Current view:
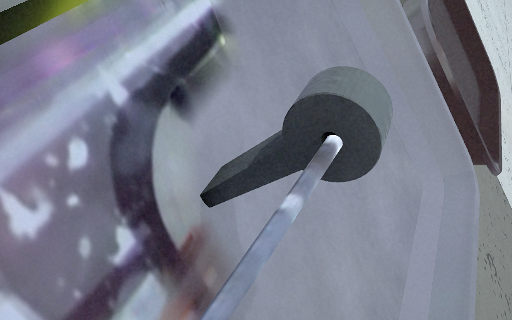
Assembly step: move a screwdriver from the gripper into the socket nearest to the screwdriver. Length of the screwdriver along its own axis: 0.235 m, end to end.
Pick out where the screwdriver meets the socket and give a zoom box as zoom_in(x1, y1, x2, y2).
zoom_in(270, 70, 400, 200)
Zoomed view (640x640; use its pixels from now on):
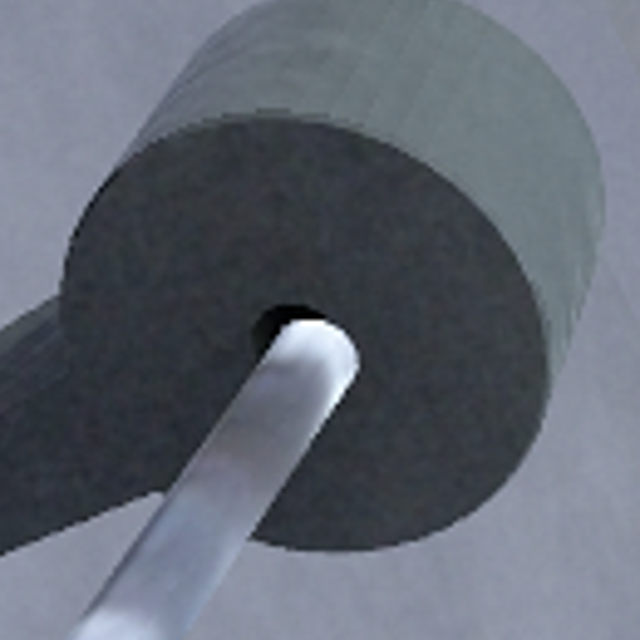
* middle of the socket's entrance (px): [296, 345]
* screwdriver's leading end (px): [320, 350]
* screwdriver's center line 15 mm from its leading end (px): [235, 468]
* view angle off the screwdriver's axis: 35°
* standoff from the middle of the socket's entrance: 15 mm
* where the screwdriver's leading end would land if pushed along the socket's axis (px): [371, 247]
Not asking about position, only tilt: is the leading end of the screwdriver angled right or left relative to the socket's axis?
right
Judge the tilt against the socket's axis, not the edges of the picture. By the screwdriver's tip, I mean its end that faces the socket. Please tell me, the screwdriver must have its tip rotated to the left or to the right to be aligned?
To the left.
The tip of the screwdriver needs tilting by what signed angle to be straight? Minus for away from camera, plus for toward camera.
-3°
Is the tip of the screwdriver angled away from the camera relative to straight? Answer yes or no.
no
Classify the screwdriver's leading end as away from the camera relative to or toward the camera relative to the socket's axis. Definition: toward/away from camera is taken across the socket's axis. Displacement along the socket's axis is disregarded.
toward
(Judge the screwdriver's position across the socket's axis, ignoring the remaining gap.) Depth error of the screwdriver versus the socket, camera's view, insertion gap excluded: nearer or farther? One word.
nearer
